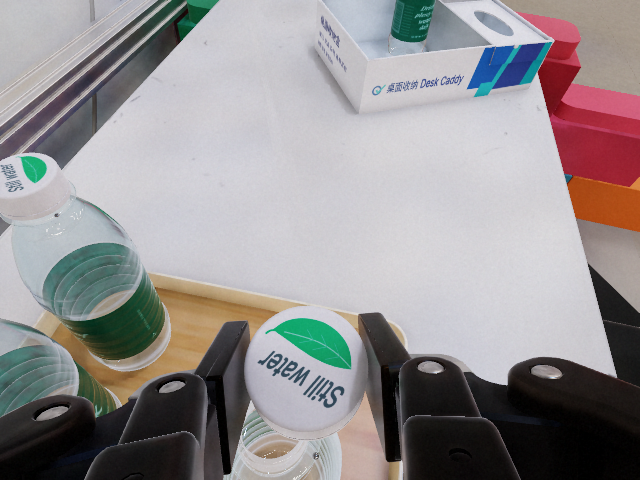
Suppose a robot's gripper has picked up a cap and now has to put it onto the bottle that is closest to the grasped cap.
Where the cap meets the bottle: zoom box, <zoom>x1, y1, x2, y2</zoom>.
<zoom>200, 260, 420, 480</zoom>
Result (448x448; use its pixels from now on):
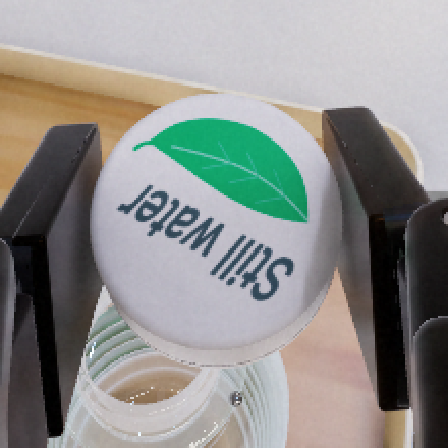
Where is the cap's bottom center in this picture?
(219,238)
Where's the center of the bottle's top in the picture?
(145,327)
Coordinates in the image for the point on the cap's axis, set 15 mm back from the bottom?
(216,209)
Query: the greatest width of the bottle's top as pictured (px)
174 px
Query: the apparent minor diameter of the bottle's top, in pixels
159 px
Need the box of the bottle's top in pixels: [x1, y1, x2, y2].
[64, 247, 225, 418]
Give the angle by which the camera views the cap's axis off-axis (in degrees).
13°
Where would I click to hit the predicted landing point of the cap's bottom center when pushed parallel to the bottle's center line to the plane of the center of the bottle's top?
(212,291)
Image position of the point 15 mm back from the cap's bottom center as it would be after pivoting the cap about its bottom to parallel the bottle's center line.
(224,197)
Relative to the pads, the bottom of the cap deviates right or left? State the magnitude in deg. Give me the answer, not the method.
left, 1°
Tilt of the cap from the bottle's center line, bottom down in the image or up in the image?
up
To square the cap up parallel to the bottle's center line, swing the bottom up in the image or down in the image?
down
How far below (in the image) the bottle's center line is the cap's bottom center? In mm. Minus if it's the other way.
-5.8
